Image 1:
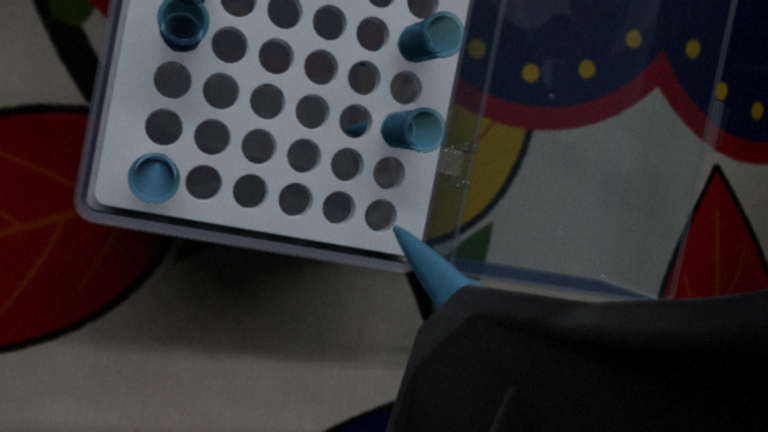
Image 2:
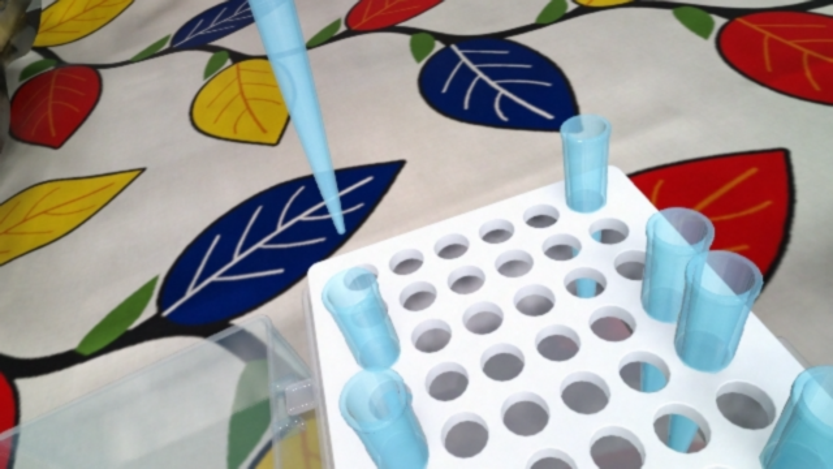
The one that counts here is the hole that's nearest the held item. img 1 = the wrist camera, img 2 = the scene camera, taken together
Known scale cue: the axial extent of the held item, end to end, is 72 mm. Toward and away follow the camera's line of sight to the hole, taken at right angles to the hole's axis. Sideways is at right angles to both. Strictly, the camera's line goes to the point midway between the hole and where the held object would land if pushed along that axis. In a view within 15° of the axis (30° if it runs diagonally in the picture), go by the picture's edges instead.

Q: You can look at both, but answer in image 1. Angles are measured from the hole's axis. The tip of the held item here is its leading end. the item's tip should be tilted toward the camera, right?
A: yes
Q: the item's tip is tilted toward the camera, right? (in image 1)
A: no
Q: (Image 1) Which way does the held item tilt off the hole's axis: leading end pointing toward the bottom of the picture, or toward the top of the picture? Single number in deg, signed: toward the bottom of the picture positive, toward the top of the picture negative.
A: -9
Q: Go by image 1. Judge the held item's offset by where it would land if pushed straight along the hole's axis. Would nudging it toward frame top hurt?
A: No
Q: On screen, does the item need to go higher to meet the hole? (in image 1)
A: Yes
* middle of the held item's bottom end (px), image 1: [395, 228]
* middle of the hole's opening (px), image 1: [380, 216]
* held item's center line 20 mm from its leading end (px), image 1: [415, 251]
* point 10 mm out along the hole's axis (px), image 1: [393, 220]
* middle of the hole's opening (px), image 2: [360, 276]
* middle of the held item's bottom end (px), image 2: [341, 231]
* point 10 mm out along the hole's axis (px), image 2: [347, 245]
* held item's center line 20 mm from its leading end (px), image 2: [315, 145]
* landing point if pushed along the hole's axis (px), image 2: [358, 271]
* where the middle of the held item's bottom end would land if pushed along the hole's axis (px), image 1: [380, 222]
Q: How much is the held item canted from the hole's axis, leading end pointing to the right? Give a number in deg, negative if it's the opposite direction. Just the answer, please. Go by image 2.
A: -5
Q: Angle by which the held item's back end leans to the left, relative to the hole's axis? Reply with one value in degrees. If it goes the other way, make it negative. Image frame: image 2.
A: -5
